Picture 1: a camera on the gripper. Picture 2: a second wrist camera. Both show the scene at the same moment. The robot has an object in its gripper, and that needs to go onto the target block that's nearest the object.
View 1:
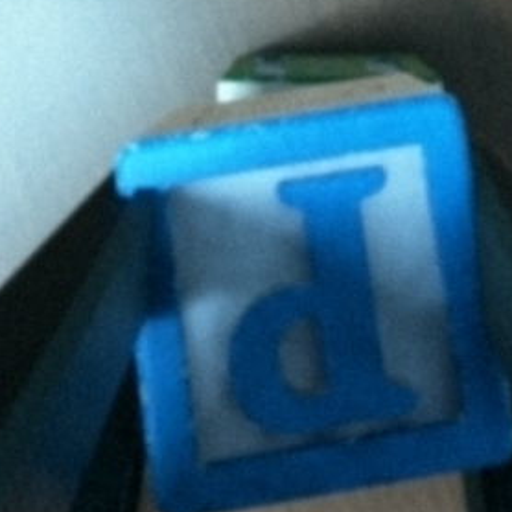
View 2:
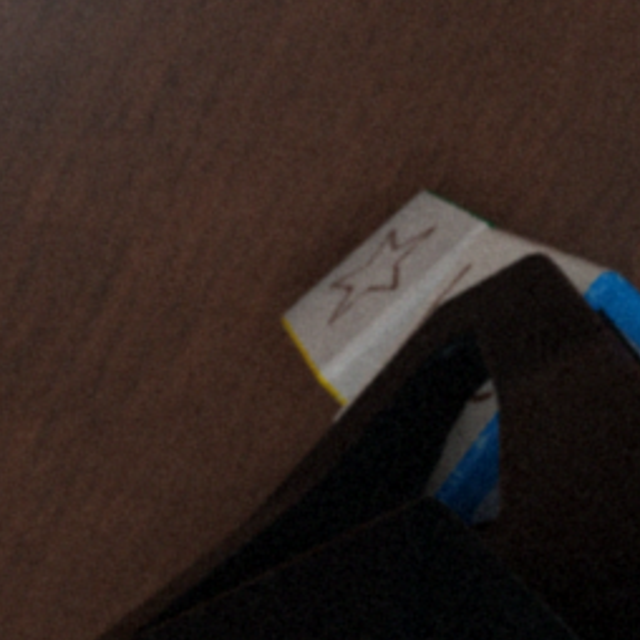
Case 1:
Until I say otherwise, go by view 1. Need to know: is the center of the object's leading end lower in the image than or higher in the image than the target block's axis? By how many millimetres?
higher, 0.1 mm
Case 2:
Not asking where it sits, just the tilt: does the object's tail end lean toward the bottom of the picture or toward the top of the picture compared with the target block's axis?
up
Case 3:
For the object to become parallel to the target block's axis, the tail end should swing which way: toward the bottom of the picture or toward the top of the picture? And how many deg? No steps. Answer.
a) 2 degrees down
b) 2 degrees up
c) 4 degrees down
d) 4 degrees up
c
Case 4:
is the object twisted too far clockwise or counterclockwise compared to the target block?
counterclockwise
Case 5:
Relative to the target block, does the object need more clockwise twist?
Yes.
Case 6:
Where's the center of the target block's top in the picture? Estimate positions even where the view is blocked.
(330, 194)
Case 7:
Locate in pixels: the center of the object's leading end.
(311, 218)
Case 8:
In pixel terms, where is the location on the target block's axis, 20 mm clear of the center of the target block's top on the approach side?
(335, 242)
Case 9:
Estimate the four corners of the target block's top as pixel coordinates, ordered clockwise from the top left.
(218, 76), (442, 76), (444, 314), (214, 315)
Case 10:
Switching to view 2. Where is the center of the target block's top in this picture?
(476, 375)
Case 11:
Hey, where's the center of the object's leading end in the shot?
(495, 390)
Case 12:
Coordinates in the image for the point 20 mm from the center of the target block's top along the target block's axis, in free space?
(533, 429)
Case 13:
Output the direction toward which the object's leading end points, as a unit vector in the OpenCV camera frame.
[-0.45, -0.17, 0.88]
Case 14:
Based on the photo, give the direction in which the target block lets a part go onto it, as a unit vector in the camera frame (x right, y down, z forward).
[-0.41, -0.22, 0.89]
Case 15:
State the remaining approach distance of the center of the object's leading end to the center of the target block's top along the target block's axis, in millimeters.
11.5 mm
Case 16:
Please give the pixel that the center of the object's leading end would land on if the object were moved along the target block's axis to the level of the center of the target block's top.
(465, 362)
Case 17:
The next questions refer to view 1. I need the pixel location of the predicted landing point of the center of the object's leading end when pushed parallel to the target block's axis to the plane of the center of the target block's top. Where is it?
(310, 193)
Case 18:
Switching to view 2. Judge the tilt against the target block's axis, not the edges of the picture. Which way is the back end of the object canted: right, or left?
It's canted right.
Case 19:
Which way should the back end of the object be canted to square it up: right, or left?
It should be canted left.
